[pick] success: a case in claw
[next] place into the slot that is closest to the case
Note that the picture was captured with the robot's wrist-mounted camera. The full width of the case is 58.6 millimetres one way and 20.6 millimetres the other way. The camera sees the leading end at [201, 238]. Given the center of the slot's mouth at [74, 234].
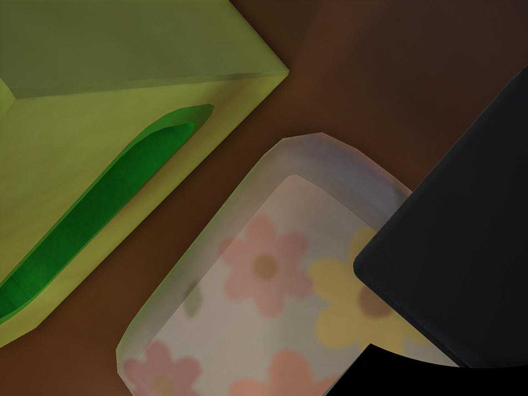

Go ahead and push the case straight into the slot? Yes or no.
No. Tilt the case's rear end 8 deg left and 6 deg to the far side, pivoting on its leading end. Twist it 6 deg counterclockwise, as seen from its rear end. Shift the case 16.5 mm left and 6.3 mm to the far side. Then push it straight in.

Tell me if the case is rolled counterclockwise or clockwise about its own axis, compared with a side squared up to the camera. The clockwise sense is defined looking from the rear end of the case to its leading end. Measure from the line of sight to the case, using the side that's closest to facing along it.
counterclockwise

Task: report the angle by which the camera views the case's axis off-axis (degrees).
79 deg

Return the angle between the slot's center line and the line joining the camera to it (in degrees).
77 deg

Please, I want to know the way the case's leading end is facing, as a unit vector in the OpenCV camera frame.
[-0.75, -0.65, 0.11]

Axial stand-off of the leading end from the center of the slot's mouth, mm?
15.9 mm

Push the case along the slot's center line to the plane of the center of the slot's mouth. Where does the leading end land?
[143, 170]

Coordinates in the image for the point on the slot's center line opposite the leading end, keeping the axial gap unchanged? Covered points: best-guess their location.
[130, 301]
